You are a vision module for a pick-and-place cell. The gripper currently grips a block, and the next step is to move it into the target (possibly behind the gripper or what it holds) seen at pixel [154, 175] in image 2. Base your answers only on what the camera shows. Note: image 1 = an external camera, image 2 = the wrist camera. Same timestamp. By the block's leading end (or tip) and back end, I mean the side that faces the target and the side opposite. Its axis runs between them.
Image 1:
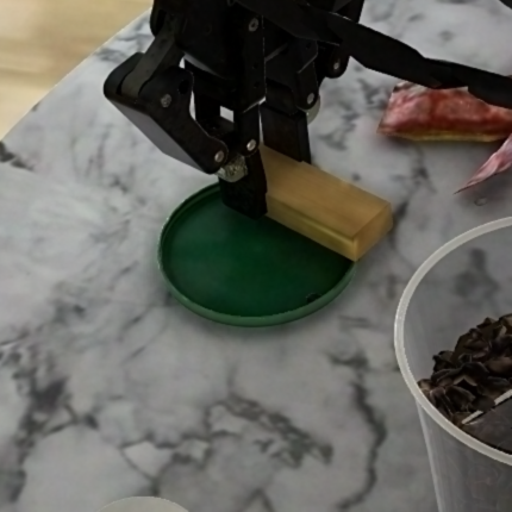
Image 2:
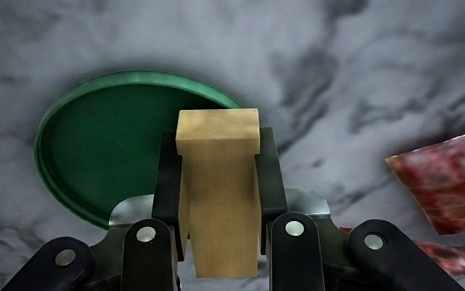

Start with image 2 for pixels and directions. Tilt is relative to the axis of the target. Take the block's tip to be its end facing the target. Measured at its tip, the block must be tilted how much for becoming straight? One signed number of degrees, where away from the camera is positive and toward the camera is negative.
-2°

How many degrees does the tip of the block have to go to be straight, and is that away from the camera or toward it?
2°, toward the camera

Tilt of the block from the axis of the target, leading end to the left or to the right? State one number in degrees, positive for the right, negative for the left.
1

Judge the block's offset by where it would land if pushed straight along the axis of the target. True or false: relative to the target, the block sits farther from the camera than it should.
True

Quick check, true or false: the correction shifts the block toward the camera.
True

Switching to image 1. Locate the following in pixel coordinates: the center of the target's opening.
(256, 242)

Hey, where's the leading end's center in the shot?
(304, 209)

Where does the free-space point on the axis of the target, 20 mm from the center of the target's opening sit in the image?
(252, 210)

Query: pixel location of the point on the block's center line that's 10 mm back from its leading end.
(302, 192)

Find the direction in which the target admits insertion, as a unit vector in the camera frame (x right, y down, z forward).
[0.19, 0.68, 0.71]

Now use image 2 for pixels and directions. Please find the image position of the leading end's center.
(223, 188)

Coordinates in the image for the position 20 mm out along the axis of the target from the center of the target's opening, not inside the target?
(147, 219)

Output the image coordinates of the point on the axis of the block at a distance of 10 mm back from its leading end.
(222, 209)

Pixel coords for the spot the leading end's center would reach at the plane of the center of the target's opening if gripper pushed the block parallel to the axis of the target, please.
(223, 183)

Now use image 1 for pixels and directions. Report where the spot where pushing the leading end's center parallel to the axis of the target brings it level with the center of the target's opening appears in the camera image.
(304, 214)

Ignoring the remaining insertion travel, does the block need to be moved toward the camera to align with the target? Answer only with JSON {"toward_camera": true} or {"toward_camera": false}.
{"toward_camera": true}

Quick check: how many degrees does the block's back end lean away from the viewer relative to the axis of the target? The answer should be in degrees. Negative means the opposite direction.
1

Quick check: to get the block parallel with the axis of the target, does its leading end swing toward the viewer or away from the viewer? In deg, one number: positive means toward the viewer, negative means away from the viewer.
-1
